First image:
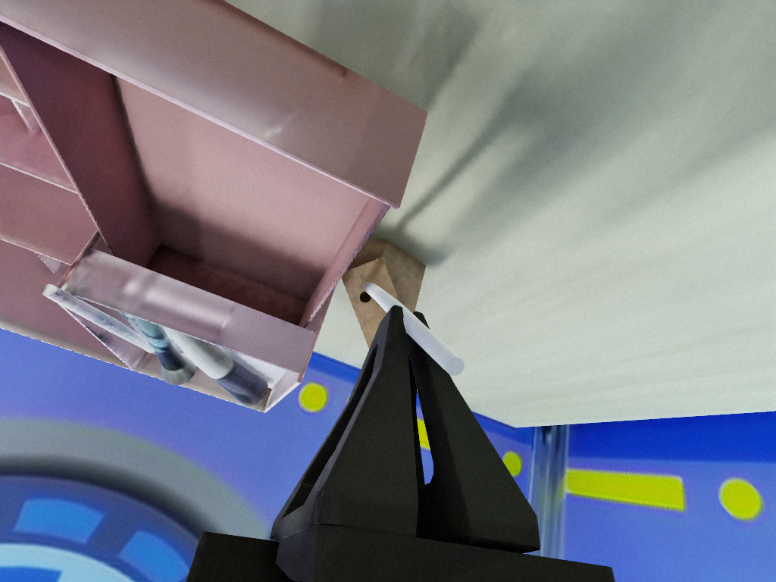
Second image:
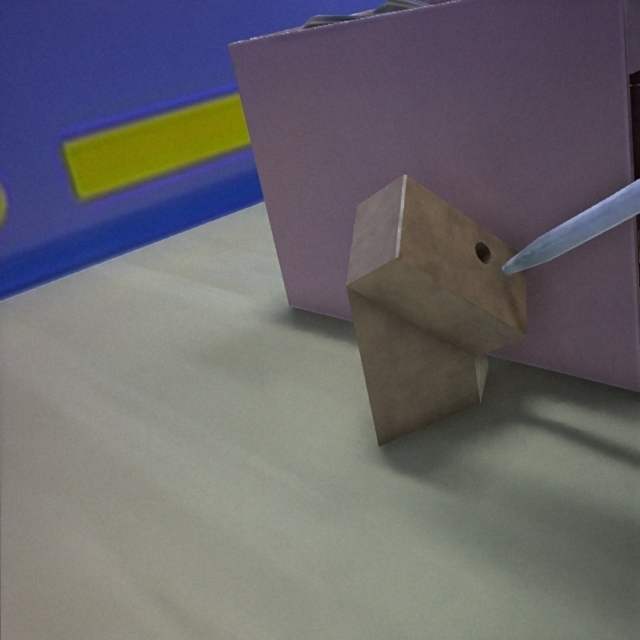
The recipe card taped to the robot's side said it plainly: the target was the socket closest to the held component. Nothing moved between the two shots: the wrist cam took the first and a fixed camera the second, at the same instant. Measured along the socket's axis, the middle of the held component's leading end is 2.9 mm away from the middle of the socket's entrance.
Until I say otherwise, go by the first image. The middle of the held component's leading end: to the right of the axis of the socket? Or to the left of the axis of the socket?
right
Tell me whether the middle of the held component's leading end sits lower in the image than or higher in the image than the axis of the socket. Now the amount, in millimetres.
higher, 7.2 mm
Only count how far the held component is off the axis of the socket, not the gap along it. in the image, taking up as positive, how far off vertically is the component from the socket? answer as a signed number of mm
+7.2 mm
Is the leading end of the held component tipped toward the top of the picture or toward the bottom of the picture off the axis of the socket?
up
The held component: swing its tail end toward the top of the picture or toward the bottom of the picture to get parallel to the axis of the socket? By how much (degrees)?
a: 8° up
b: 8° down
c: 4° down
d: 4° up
a
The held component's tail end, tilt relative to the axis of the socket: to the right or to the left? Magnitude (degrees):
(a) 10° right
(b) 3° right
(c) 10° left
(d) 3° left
a
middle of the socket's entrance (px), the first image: (365, 297)
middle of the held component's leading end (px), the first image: (366, 285)
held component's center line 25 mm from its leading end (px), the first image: (374, 291)
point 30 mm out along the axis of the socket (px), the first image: (363, 298)
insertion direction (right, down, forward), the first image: [-0.04, 0.00, 1.00]
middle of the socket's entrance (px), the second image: (483, 253)
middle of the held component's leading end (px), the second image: (506, 269)
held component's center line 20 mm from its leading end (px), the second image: (556, 241)
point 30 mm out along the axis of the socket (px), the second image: (575, 206)
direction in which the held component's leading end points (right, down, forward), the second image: [-0.43, 0.31, 0.85]
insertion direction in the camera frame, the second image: [-0.62, 0.33, 0.72]
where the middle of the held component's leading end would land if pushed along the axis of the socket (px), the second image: (498, 273)
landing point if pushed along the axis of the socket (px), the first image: (366, 285)
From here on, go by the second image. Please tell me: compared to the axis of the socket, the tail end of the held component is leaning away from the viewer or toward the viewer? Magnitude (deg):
toward, 12°
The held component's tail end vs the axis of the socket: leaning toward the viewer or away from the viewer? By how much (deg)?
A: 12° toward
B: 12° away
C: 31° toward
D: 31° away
A
